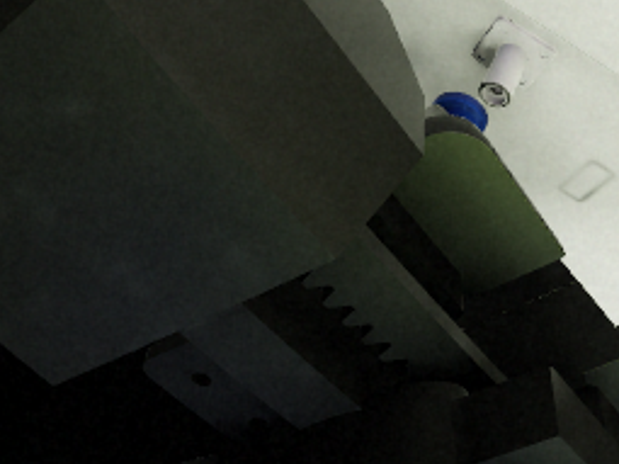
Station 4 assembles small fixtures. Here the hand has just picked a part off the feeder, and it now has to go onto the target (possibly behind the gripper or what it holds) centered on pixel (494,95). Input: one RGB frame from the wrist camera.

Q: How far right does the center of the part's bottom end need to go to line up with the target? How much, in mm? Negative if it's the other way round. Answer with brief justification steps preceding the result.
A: Leading end at [460, 112], target at [494, 95]
Gap along the axis ≈ 5.7 mm
Pushed straight on, it lands at [468, 96]
Its miss has a component of 22.7 px left
Scale that way ≈ 4.01 px/mm
Offset = 22.7 / 4.01 = 5.7 mm
Answer: 5.7
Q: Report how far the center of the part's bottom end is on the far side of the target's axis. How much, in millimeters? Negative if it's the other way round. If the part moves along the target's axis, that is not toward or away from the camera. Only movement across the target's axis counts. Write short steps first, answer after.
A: Leading end at [460, 112], target at [494, 95]
Gap along the axis ≈ 5.7 mm
Pushed straight on, it lands at [468, 96]
Its miss has a component of 11.7 px away from the camera
Scale that way ≈ 2.62 px/mm
Offset = 11.7 / 2.62 = 4.5 mm
Answer: 4.5
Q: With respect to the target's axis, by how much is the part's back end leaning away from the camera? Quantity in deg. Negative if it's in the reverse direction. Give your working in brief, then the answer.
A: Leading end at [460, 112]
10 mm back along its center line: [448, 140]
If it were straight, that would be at [446, 141]
The difference has a component of 1.8 px towards the camera
At about 2.51 px/mm, that's 1.8 / 2.51 = 0.7 mm
Its back end leans asin(0.7 / 10) = 4° that way, so its leading end points away from the camera
Answer: -4
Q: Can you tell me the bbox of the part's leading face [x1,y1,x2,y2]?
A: [433, 90, 488, 133]
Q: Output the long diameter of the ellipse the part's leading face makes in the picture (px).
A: 58 px
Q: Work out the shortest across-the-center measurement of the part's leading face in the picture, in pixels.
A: 40 px
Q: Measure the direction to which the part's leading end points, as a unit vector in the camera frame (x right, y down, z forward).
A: [0.32, -0.68, 0.66]
